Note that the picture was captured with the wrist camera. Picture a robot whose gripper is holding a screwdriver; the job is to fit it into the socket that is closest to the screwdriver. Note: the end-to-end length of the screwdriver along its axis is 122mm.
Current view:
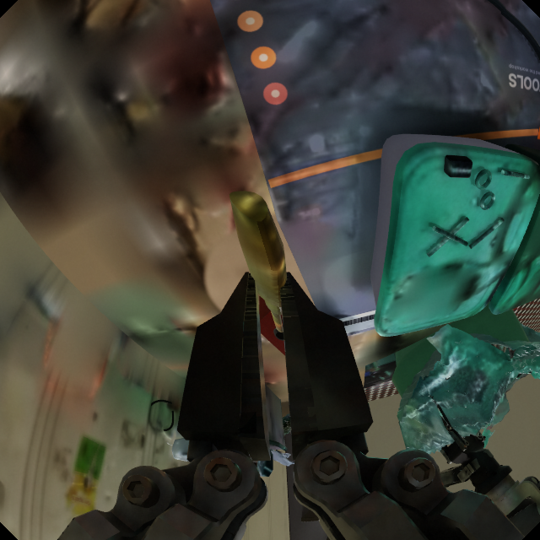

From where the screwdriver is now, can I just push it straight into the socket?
No. Tilt the screwdriver's tail end 6° down in the image, pivoting on its leading end. Then slide it straight in.
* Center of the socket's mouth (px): (280, 333)
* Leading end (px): (279, 328)
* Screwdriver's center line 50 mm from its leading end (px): (275, 306)
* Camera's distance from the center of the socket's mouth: 20.2 cm

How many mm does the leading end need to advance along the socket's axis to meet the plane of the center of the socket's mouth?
Can't tell exactly when looking along the axis: roughly 34 to 55 mm. A look from the side would help.
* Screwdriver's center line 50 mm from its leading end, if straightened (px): (277, 317)
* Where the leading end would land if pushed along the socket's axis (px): (280, 333)
